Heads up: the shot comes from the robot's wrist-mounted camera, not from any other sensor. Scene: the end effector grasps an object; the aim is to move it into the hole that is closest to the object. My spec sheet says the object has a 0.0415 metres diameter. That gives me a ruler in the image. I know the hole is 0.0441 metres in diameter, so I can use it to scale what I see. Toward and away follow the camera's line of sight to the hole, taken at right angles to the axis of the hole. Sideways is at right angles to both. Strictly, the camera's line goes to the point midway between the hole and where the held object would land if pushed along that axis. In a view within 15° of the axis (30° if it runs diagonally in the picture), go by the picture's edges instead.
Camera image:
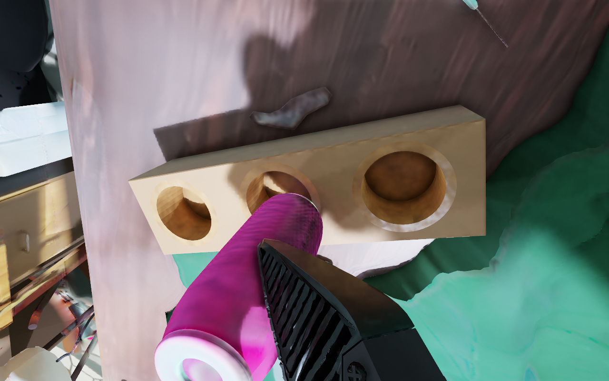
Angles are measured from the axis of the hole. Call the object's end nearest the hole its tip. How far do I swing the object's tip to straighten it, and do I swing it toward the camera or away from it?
4.5°, toward the camera
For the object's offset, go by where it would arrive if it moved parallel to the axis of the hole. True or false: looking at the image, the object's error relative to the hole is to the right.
True
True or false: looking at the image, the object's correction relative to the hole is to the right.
False
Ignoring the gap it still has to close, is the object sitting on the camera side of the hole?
No
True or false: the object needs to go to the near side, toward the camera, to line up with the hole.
True
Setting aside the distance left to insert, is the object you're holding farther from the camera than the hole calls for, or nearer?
Farther
